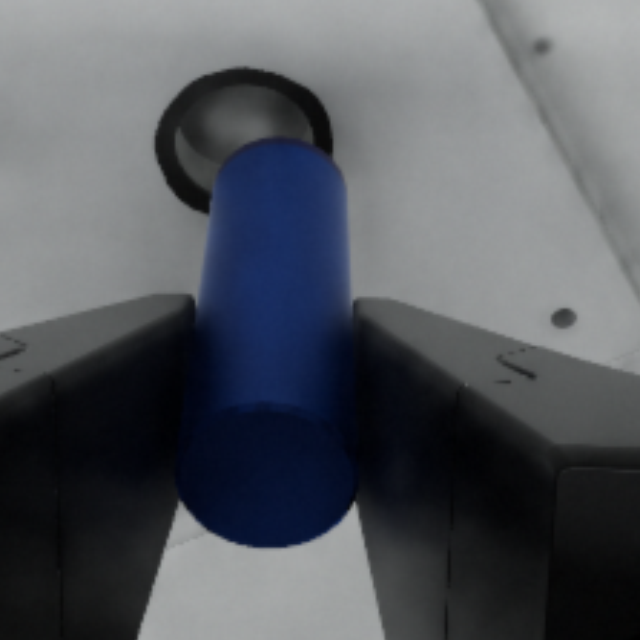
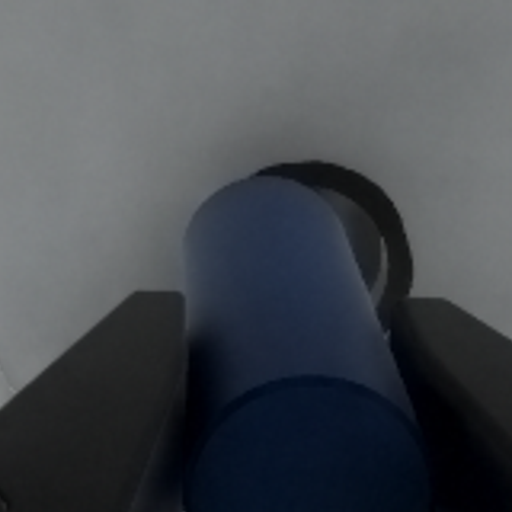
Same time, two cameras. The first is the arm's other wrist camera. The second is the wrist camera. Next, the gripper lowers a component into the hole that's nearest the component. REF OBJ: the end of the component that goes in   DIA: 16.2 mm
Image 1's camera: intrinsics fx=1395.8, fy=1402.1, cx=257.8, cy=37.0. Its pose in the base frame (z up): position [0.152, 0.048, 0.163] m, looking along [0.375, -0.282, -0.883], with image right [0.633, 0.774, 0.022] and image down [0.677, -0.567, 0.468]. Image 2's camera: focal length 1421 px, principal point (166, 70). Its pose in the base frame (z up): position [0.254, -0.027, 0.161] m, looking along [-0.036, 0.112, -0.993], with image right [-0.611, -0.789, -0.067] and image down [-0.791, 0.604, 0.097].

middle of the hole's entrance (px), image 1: (244, 145)
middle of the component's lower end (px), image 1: (279, 194)
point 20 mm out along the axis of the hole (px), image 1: (246, 243)
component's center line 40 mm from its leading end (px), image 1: (270, 410)
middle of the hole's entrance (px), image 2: (304, 268)
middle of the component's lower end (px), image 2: (264, 255)
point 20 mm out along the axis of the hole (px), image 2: (310, 321)
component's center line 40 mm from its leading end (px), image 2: (297, 428)
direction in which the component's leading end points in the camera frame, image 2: [0.01, -0.18, 0.98]
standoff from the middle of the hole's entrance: 7 mm
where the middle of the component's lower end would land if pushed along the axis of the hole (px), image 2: (264, 240)
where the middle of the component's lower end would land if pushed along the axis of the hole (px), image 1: (278, 163)
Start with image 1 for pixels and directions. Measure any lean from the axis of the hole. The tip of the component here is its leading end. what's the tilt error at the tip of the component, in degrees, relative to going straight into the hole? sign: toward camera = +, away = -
-5°
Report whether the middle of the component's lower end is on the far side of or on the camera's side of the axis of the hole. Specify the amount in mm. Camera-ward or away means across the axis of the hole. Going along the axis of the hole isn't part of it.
far side, 3 mm
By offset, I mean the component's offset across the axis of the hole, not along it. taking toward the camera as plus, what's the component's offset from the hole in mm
-3 mm
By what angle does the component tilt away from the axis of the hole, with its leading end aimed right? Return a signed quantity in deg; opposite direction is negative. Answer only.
3
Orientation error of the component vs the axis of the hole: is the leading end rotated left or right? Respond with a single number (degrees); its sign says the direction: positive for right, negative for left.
3
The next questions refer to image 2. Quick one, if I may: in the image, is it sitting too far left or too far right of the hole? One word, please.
left
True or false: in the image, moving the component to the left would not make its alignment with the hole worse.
False
